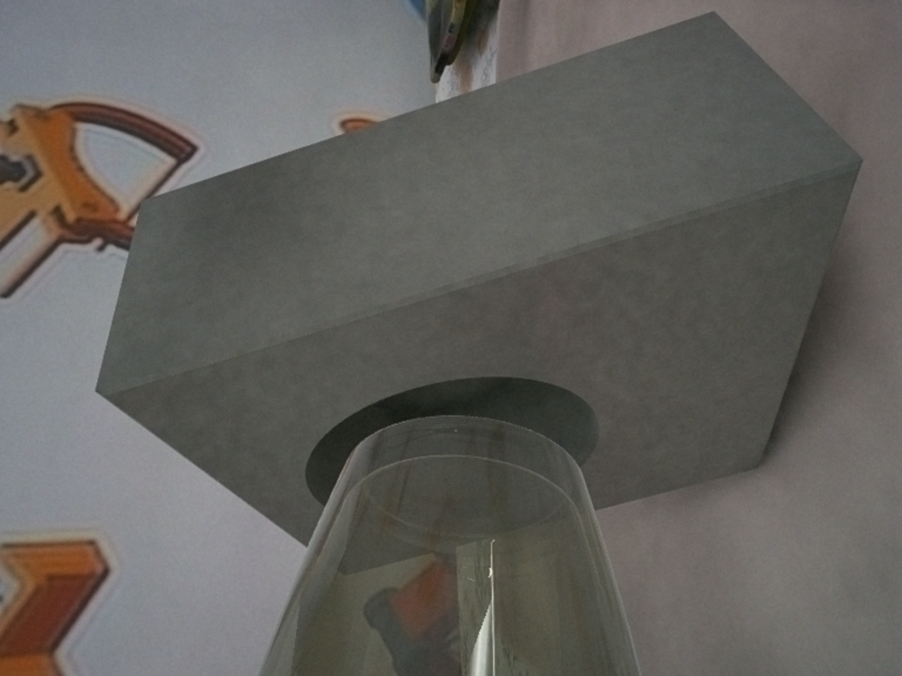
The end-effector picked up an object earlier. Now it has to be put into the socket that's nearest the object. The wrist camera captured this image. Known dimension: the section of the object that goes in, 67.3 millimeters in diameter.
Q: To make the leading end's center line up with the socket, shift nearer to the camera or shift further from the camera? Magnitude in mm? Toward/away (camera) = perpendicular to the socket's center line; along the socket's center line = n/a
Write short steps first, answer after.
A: Leading end at x=463, y=484, socket at x=455, y=464
Gap along the axis ≈ 7.0 mm
Pushed straight in, it lands at x=458, y=457
Its miss has a component of 6.7 px nearer to the camera
Scale that way ≈ 1.97 px/mm
Offset = 6.7 / 1.97 = 3.4 mm
Final answer: Further, 3.4 mm
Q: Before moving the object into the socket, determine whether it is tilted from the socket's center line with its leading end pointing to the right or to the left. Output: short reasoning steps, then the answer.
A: Leading end at x=463, y=484
30 mm back along its center line: x=454, y=619
If it were straight, that would be at x=490, y=622
The difference has a component of 34.1 px to the left
At about 5.09 px/mm, that's 34.1 / 5.09 = 6.7 mm
Its tail end leans asin(6.7 / 30) = 13° that way, so its leading end points to the right
Final answer: Right
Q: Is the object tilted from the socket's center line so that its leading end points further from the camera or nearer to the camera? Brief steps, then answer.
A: If it were straight, the object would be seen about 65° from end-on
It's seen about 59° from end-on
Its tail end leans 65 - 59 = 6° nearer to the camera, so its leading end points further from the camera
Final answer: Further
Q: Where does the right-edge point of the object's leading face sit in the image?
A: x=584, y=484
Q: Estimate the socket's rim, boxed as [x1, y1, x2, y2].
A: [305, 376, 598, 526]
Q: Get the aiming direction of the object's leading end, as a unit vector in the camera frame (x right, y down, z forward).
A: [0.07, -0.72, 0.69]
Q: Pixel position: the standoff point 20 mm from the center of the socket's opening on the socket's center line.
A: x=471, y=545
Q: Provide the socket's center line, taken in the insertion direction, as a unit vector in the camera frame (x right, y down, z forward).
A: [-0.16, -0.76, 0.63]
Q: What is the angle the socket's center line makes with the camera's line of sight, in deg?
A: 63 degrees
